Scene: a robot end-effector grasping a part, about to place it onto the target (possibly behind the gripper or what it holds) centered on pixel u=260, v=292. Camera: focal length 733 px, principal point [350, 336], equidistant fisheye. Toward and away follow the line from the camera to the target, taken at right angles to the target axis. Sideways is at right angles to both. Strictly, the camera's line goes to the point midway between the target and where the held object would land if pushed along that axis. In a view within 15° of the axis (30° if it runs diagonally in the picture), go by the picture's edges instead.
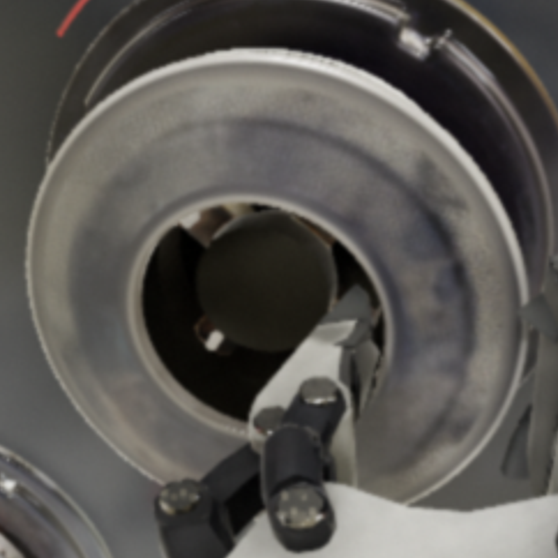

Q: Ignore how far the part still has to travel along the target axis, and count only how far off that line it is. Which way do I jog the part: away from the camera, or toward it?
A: away
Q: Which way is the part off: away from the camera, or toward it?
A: toward
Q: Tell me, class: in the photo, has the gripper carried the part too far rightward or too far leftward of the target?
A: It has carried it too far rightward.
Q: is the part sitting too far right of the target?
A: yes
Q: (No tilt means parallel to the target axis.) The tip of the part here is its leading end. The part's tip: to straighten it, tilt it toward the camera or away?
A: Toward, by 3°.
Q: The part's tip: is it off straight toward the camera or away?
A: Away, by 3°.
